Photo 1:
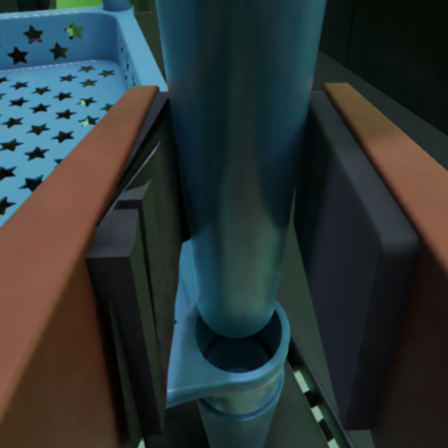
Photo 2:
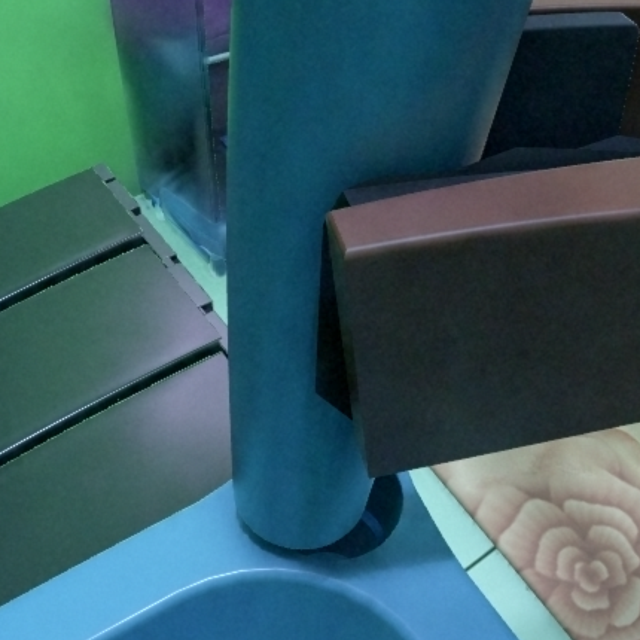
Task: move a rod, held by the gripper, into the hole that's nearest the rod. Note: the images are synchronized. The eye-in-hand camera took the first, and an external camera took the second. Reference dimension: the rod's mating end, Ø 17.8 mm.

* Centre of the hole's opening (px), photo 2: (332, 494)
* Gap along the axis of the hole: 2.7 mm
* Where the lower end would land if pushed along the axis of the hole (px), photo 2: (299, 504)
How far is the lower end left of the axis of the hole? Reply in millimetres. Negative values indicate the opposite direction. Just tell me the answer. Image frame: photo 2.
+4.4
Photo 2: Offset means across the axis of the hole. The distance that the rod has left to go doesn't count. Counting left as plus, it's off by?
4.4 mm
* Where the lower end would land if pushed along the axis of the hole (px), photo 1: (236, 309)
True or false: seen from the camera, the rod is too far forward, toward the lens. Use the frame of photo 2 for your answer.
True
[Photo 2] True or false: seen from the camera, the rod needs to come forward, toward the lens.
False
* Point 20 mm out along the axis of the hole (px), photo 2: (338, 405)
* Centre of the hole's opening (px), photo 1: (238, 327)
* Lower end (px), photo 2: (299, 494)
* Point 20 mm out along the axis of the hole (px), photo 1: (239, 271)
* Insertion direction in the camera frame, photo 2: [-0.09, 0.52, 0.85]
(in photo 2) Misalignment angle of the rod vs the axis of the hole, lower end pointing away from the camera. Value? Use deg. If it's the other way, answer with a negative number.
-1
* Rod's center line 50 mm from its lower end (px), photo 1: (239, 128)
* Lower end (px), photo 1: (236, 302)
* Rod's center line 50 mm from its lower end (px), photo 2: (350, 160)
